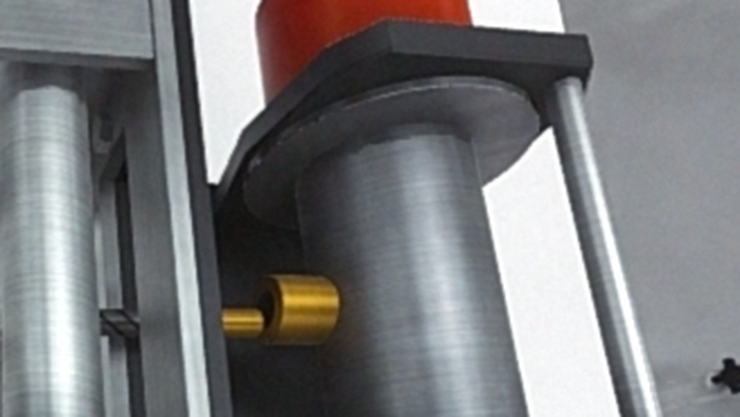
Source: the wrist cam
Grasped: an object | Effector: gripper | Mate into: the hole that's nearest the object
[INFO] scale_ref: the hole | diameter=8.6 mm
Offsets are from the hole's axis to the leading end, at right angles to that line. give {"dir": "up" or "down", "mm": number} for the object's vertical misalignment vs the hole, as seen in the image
{"dir": "down", "mm": 4.0}
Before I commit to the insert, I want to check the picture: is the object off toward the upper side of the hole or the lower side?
It's off toward the lower side in the picture.
